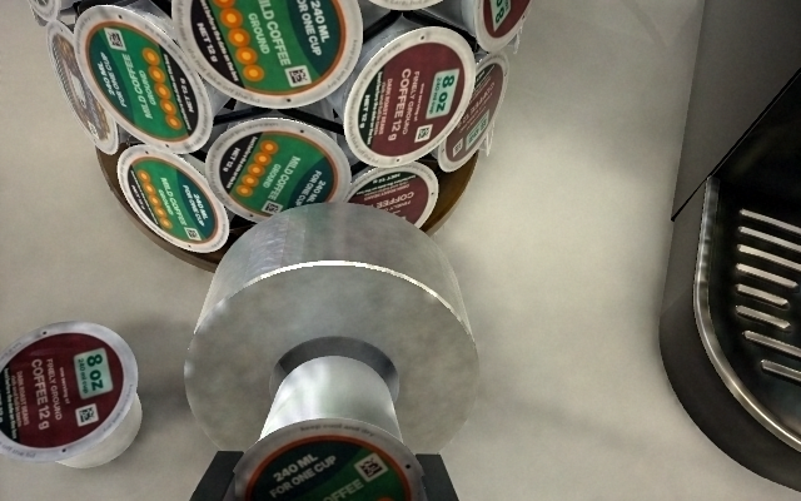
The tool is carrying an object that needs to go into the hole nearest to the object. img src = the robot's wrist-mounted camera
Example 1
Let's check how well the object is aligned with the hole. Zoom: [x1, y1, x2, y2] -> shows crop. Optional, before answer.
[180, 191, 490, 501]
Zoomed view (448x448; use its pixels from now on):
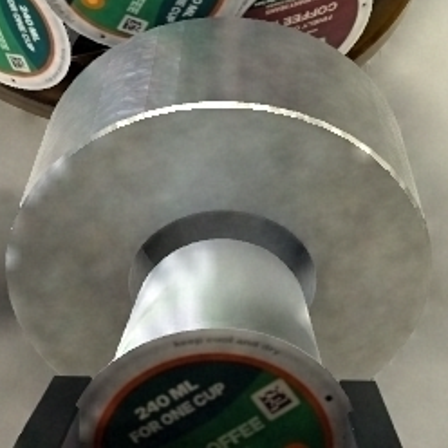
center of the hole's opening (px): [223, 285]
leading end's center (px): [221, 307]
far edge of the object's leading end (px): [219, 375]
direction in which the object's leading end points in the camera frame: [-0.07, -0.34, 0.94]
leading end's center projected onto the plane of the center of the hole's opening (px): [222, 288]
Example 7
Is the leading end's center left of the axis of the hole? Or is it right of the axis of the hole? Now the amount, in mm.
0.2 mm left
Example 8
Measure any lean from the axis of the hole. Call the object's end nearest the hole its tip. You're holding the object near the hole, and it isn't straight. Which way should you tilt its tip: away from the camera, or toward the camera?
toward
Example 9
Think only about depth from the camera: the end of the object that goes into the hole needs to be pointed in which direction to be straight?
Toward the camera
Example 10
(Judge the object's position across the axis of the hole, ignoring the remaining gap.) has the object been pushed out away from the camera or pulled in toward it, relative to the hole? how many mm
pushed out away from the camera, 0.8 mm
